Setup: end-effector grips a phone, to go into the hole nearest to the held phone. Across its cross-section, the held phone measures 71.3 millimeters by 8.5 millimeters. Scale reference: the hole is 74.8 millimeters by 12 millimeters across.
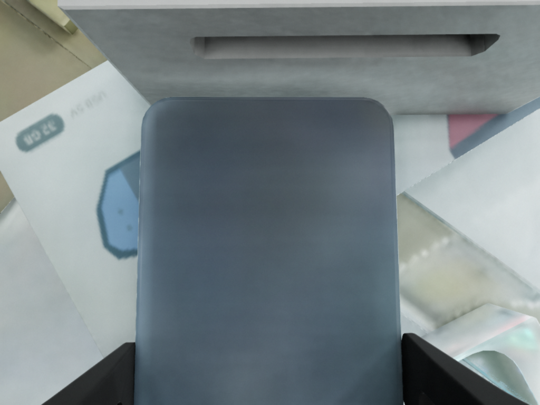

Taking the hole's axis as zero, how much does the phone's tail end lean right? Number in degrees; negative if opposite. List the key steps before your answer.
Leading end at (267, 99)
50 mm back along its center line: (268, 274)
If it were straight, that would be at (269, 274)
The difference has a component of 0.6 px left
At about 3.59 px/mm, that's 0.6 / 3.59 = 0.2 mm
Its tail end leans asin(0.2 / 50) = 0° that way
So: 0
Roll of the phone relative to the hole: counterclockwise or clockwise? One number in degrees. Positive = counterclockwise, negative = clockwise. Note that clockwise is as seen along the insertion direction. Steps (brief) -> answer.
Across its leading end, its midline runs from (158, 99) to (376, 99)
Matched to the hole, that would run from (158, 100) to (377, 98)
So it's rolled about 1° clockwise
So: -1
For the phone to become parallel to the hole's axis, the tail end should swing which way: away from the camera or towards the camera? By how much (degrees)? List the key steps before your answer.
If it were straight, the phone would be seen about 71° from end-on
It's seen about 70° from end-on
Its tail end leans 71 - 70 = 1° towards the camera, so its leading end points away from the camera
So: Away, 1°
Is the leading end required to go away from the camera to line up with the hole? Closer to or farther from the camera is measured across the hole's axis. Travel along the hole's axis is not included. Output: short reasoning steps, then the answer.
Leading end at (267, 99), hole at (341, 47)
Gap along the axis ≈ 7.6 mm
Pushed straight in, it lands at (267, 74)
Its miss has a component of 23.5 px away from the camera
Scale that way ≈ 1.58 px/mm
Offset = 23.5 / 1.58 = 14.9 mm
So: No
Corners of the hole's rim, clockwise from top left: (187, 36), (505, 33), (479, 56), (196, 59)
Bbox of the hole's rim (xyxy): [187, 33, 505, 59]
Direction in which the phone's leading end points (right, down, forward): [0.00, -1.00, 0.10]
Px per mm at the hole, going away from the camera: 1.9
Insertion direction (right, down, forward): [-0.01, -1.00, 0.08]
